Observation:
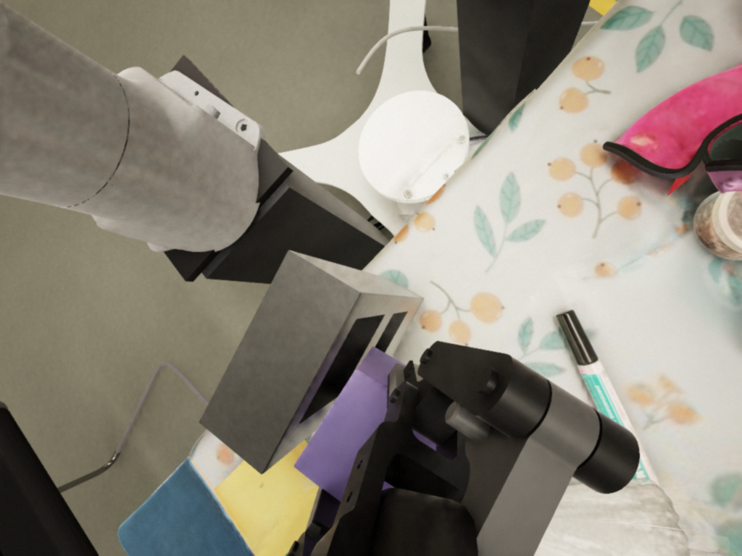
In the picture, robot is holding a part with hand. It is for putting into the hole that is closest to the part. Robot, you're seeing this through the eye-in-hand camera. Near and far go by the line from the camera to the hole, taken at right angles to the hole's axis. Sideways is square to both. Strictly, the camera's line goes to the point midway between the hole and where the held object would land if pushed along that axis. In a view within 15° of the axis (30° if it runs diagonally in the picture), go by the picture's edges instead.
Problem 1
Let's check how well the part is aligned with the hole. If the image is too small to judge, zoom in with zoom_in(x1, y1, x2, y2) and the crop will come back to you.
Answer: zoom_in(140, 220, 460, 540)
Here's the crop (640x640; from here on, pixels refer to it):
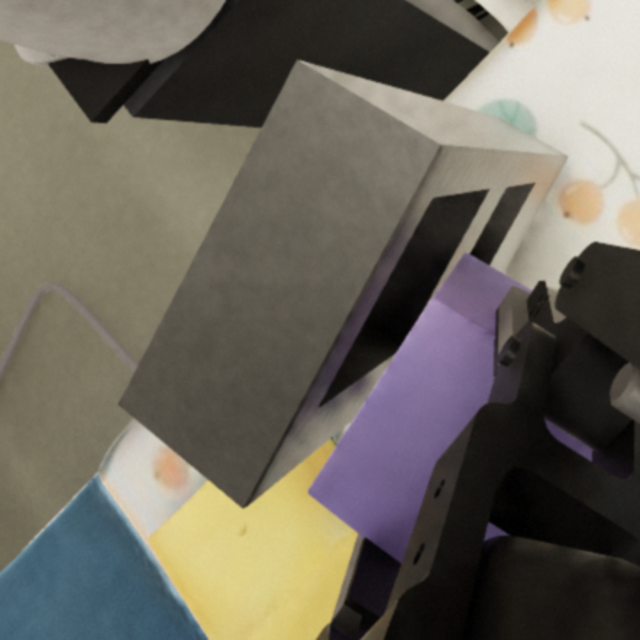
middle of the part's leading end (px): (395, 355)

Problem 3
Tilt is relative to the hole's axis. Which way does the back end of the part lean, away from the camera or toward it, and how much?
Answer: Away from the camera, 9 degrees.

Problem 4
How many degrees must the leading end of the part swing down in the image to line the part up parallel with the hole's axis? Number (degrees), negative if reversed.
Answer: 1

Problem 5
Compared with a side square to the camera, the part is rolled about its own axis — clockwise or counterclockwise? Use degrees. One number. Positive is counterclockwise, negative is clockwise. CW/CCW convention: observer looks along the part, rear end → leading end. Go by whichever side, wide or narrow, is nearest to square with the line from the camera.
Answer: 23
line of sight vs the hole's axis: 78°
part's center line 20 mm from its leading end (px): (465, 405)
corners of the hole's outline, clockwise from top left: (433, 196), (490, 188), (401, 350), (317, 409)
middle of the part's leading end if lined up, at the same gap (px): (436, 299)
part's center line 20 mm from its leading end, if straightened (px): (466, 405)
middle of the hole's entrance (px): (414, 284)

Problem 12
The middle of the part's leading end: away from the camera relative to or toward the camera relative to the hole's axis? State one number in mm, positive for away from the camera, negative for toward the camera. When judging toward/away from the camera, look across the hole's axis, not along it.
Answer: -5.6
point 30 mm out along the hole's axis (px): (515, 351)
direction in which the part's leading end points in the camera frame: [-0.83, -0.54, 0.12]
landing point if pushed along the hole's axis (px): (373, 339)
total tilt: 9°
